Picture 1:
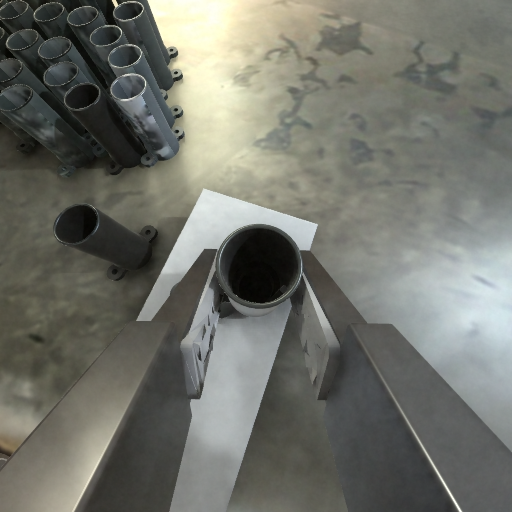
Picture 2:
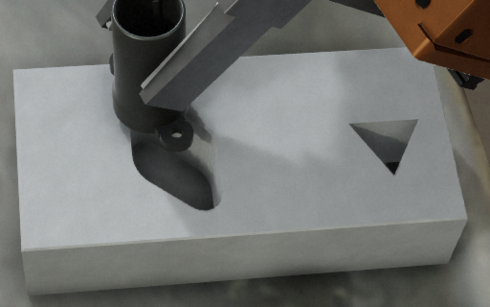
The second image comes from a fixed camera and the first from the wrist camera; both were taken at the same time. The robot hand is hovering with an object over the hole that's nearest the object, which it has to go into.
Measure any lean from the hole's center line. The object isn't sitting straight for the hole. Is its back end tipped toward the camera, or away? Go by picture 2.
Away
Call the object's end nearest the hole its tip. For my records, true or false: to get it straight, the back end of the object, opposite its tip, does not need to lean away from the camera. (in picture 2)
True
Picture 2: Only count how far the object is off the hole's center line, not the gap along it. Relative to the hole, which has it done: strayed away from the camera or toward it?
away
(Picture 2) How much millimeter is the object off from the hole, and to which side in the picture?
8 mm to the left
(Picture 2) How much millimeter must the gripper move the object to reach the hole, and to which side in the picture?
8 mm to the right
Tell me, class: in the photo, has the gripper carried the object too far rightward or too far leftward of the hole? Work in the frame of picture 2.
It has carried it too far leftward.
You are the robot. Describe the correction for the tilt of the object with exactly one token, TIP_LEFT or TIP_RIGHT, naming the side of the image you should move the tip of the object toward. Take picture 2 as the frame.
TIP_LEFT
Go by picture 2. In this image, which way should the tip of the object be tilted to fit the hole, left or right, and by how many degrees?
Left, 2 degrees
